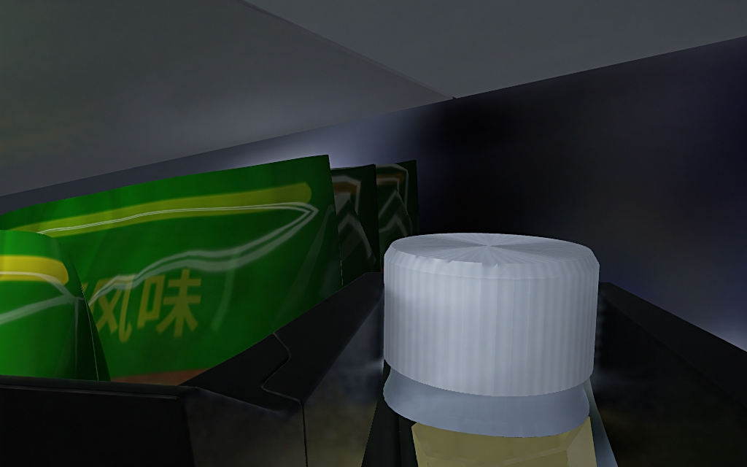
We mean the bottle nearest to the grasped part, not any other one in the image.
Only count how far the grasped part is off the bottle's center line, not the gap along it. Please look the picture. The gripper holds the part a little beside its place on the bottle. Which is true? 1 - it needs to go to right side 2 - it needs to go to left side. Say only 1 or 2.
1

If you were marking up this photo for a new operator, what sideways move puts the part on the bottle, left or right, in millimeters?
Right, 1 mm

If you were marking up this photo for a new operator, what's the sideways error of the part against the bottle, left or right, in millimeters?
Left, 1 mm

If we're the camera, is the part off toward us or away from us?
away from us

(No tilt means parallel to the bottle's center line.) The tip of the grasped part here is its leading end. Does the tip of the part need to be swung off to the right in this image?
Yes.
